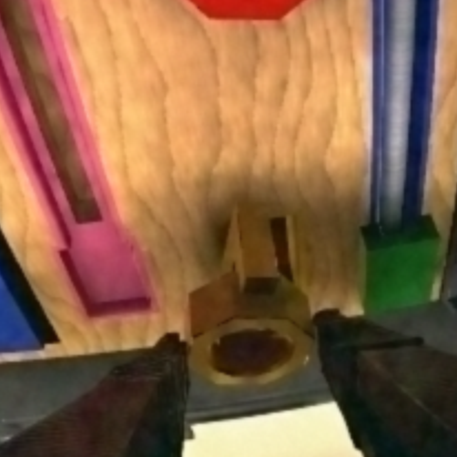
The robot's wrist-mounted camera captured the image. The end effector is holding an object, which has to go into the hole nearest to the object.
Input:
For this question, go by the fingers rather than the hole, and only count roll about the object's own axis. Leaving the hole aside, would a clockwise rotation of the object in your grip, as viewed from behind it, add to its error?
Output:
Yes
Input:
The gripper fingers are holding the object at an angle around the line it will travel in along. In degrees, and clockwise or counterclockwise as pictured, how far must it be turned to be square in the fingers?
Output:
12.4 degrees, counterclockwise
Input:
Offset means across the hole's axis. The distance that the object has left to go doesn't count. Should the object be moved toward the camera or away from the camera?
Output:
away from the camera
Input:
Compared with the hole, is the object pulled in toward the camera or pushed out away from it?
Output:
Pulled in
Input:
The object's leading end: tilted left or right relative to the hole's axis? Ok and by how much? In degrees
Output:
Right, 0.7°
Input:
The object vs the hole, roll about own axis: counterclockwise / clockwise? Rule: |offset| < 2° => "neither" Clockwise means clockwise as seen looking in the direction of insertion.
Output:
Clockwise
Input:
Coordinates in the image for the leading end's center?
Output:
x=238, y=254
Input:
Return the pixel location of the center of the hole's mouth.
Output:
x=279, y=271
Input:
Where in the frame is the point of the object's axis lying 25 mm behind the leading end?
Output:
x=248, y=342
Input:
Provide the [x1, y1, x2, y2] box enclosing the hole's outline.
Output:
[253, 215, 301, 317]
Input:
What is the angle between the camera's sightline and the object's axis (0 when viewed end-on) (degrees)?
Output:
49.2°
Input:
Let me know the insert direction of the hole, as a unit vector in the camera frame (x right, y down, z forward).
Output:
[-0.09, -0.64, 0.76]
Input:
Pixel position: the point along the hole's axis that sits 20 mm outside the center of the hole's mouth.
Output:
x=292, y=337
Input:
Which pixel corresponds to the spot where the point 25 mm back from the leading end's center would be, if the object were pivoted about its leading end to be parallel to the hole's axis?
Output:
x=250, y=343
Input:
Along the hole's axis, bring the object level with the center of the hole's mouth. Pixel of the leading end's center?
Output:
x=237, y=251
